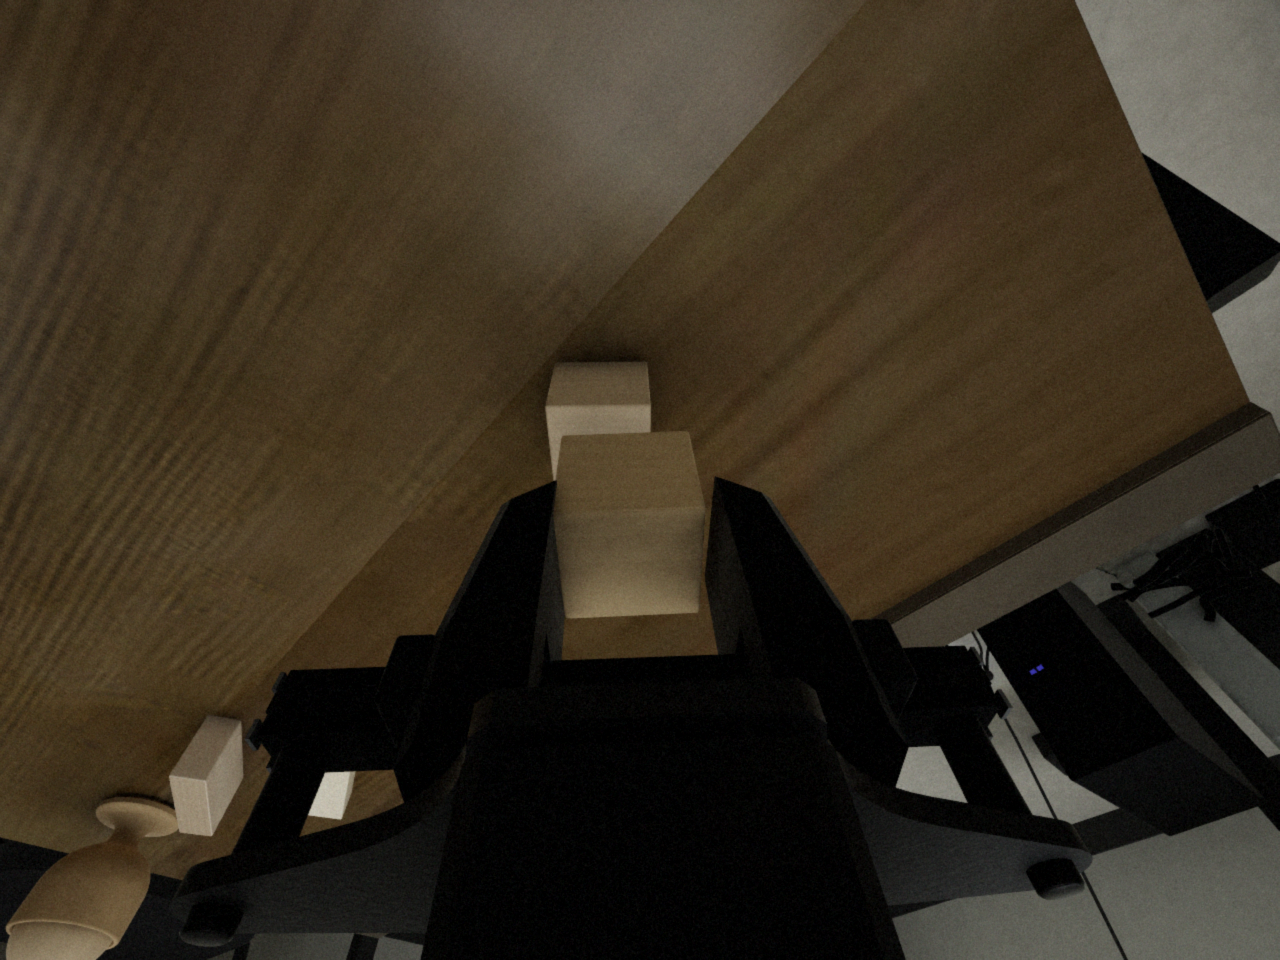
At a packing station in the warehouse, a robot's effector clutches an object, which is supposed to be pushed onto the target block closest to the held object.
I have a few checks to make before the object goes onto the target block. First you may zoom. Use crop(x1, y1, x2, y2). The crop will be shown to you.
crop(390, 270, 780, 660)
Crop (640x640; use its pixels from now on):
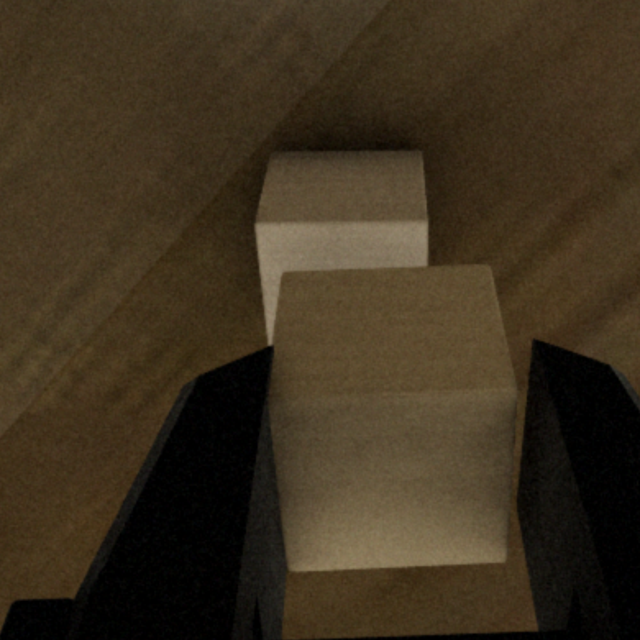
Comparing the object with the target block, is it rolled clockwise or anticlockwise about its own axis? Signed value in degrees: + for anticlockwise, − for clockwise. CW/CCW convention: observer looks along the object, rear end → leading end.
1
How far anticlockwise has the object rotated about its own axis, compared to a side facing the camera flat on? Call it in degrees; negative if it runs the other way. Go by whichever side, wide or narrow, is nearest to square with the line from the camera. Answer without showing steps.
0
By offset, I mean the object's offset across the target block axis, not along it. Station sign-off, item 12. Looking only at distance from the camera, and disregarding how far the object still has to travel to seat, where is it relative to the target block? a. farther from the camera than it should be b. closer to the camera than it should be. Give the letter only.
b
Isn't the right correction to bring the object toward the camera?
No
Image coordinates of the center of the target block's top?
[344, 295]
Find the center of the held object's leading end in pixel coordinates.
[389, 350]
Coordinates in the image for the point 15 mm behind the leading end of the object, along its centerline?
[391, 418]
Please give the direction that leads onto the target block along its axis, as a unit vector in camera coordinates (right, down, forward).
[-0.02, -0.59, 0.81]
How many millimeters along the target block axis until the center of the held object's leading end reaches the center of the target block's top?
26.0 mm
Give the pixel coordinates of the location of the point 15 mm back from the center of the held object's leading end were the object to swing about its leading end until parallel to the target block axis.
[390, 419]
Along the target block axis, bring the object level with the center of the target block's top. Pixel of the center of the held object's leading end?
[388, 256]
